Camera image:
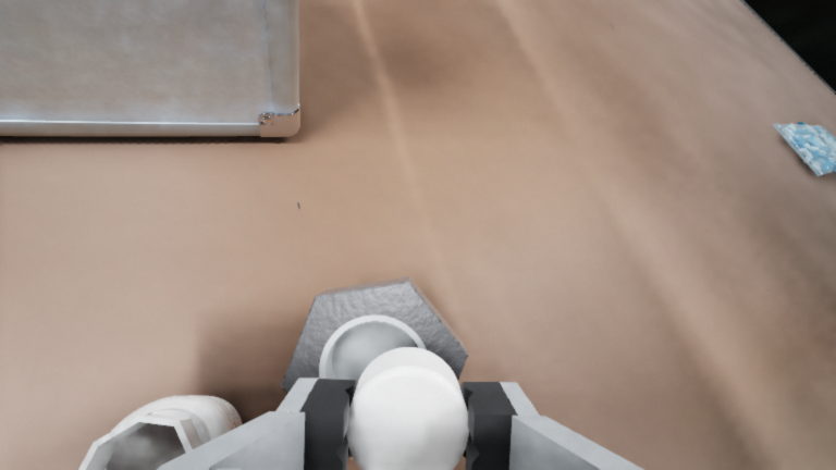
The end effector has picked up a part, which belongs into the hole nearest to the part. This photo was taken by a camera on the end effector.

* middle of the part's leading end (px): (408,399)
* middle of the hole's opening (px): (374,370)
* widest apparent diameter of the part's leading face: 106 px
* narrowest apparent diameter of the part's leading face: 104 px
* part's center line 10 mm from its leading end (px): (408,420)
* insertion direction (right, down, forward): [-0.02, 0.01, 1.00]
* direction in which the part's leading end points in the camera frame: [-0.03, -0.01, 1.00]
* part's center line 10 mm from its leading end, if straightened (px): (407,419)
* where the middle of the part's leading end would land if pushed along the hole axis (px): (408,371)
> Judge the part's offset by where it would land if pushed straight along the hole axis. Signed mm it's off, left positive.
-11.4 mm
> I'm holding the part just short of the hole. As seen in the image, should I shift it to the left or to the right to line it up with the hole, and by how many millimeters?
To the left, 11.4 mm
